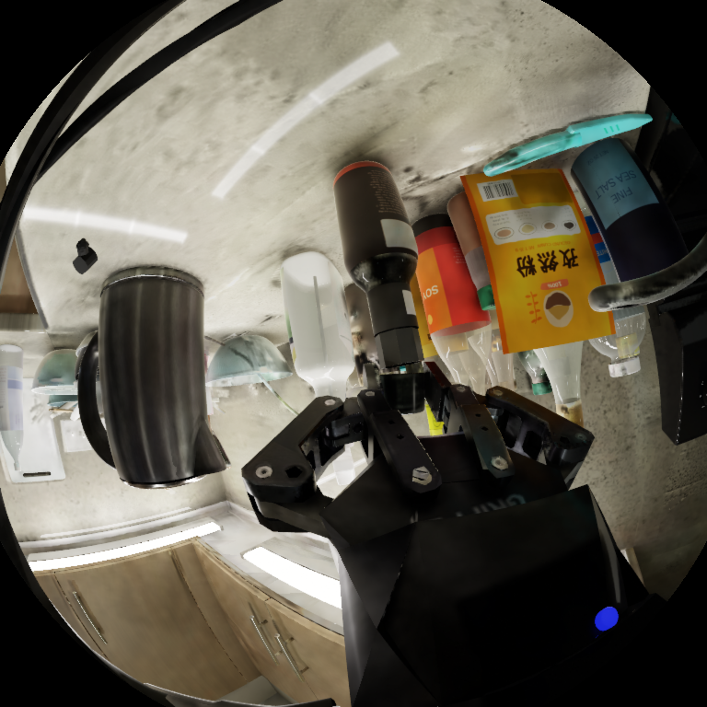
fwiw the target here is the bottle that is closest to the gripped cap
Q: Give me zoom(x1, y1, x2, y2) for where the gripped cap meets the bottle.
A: zoom(340, 320, 450, 430)
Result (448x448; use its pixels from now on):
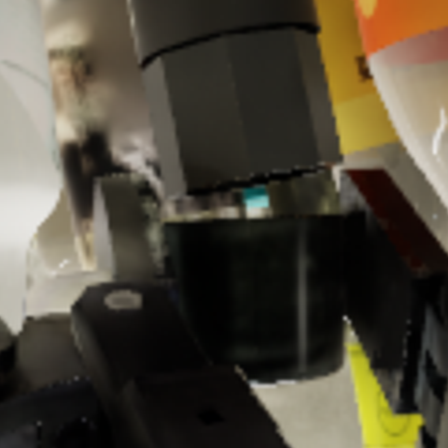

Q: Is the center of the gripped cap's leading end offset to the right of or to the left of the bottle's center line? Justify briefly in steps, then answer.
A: Leading end at (237, 217), bottle at (254, 181)
Gap along the axis ≈ 4.9 mm
Pushed straight on, it lands at (231, 186)
Its miss has a component of 23.4 px left
Scale that way ≈ 6.37 px/mm
Offset = 23.4 / 6.37 = 3.7 mm
Answer: left

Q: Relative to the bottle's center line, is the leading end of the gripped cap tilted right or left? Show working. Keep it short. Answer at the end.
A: Leading end at (237, 217)
20 mm back along its center line: (242, 345)
If it were straight, that would be at (260, 344)
The difference has a component of 18.2 px left
At about 6.39 px/mm, that's 18.2 / 6.39 = 2.8 mm
Its tail end leans asin(2.8 / 20) = 8° that way, so its leading end points right
Answer: right

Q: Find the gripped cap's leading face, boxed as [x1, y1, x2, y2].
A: [131, 211, 342, 222]

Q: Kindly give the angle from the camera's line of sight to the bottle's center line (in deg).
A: 86 degrees

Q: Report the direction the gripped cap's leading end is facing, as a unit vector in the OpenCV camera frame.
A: [-0.04, -1.00, 0.06]
